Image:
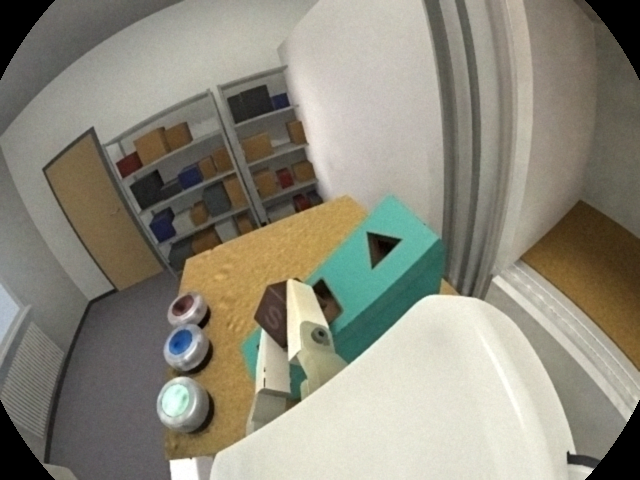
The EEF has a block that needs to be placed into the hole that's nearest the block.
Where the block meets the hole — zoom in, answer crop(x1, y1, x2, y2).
crop(250, 260, 360, 370)
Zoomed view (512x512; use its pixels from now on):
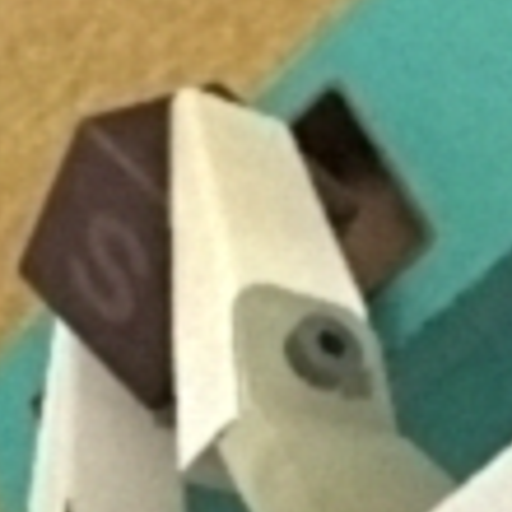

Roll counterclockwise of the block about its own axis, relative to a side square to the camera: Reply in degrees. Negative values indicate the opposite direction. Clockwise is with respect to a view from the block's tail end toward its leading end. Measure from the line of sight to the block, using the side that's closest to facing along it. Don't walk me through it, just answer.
29.7

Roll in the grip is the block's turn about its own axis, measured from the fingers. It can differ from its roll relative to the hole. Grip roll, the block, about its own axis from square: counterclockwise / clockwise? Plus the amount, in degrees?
Counterclockwise, 7.4 deg

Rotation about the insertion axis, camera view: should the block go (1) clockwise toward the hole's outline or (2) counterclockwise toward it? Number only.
1

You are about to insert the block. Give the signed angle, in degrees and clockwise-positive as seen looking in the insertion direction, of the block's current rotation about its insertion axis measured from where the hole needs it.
-10.1°

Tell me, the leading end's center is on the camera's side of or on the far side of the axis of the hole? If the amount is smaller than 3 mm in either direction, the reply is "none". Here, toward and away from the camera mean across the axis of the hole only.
none

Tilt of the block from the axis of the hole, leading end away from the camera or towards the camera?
Away

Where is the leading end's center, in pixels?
[249, 212]

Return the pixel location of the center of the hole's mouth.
[312, 220]

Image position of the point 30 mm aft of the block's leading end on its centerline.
[121, 267]

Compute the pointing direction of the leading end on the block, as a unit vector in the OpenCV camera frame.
[0.54, -0.05, 0.84]

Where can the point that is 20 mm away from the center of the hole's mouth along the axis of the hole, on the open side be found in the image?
[232, 207]

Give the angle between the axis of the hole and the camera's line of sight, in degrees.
38.7 deg

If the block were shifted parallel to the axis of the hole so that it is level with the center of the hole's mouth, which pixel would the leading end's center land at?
[314, 223]

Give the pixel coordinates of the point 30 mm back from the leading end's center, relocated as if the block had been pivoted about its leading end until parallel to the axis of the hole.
[107, 186]

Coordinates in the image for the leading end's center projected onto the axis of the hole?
[247, 210]

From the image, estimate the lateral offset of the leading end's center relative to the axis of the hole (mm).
0.7 mm
